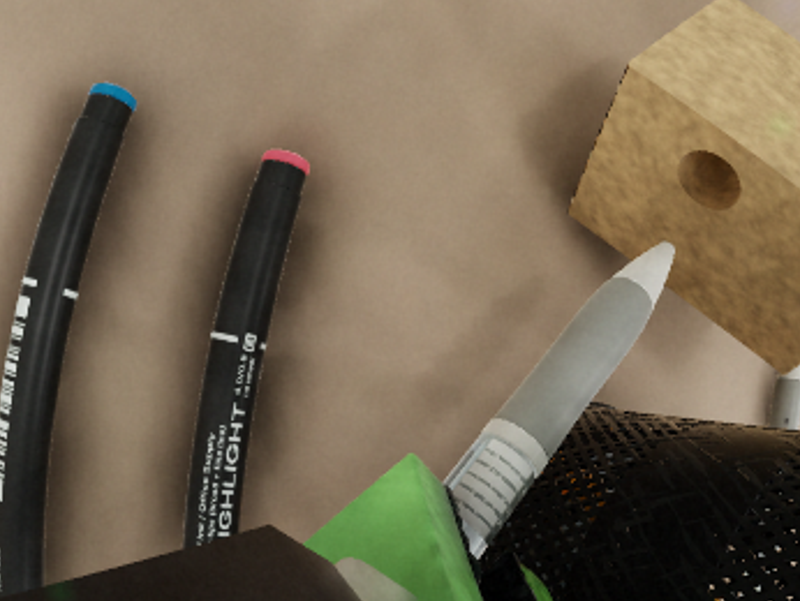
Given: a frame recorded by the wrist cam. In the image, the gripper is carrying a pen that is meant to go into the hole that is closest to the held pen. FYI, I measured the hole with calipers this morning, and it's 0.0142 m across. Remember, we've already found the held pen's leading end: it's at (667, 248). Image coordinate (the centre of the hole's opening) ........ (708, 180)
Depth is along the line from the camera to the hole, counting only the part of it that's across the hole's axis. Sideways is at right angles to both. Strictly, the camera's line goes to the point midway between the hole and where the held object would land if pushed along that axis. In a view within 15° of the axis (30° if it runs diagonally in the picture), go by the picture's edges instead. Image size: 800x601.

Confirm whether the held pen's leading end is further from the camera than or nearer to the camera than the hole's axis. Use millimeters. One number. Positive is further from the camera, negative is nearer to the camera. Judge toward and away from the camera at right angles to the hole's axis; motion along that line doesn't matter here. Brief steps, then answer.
Leading end at (667, 248), hole at (708, 180)
Gap along the axis ≈ 14.3 mm
Pushed straight in, it lands at (700, 207)
Its miss has a component of 25.7 px further from the camera
Scale that way ≈ 3.43 px/mm
Offset = 25.7 / 3.43 = 7.5 mm
Answer: 7.5
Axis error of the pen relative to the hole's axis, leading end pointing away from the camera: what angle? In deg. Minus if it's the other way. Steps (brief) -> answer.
If it were straight, the pen would be seen about 51° from end-on
It's seen about 46° from end-on
Its tail end leans 51 - 46 = 5° nearer to the camera, so its leading end points further from the camera
Answer: 5
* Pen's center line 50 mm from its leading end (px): (519, 440)
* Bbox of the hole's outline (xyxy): [677, 150, 741, 209]
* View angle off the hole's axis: 44°
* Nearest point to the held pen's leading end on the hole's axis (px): (674, 221)
